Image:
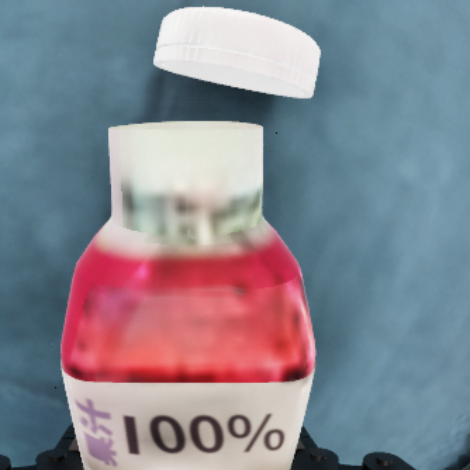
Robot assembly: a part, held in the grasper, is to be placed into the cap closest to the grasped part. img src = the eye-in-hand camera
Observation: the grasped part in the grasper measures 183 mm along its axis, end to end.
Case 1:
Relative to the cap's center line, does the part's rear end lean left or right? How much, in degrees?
11° right

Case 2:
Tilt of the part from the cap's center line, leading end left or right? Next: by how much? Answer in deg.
11° left

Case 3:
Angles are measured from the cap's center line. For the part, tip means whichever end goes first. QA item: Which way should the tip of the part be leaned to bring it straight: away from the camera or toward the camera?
The tip should be leaned 4° away from the camera.

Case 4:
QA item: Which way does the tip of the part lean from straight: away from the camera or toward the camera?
The tip leans 4° toward the camera.

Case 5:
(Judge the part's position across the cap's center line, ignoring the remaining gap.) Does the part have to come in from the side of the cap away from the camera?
No

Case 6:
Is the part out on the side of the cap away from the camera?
No

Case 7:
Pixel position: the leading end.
[185, 123]

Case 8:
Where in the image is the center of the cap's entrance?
[233, 77]

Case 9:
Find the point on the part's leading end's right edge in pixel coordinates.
[262, 125]

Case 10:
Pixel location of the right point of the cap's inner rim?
[302, 95]

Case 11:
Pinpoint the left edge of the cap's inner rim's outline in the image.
[161, 64]

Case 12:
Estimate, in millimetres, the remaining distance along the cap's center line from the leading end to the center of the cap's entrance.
14 mm

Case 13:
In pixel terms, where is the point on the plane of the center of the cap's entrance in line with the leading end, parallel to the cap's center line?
[197, 63]

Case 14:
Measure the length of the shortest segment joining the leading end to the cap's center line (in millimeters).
16
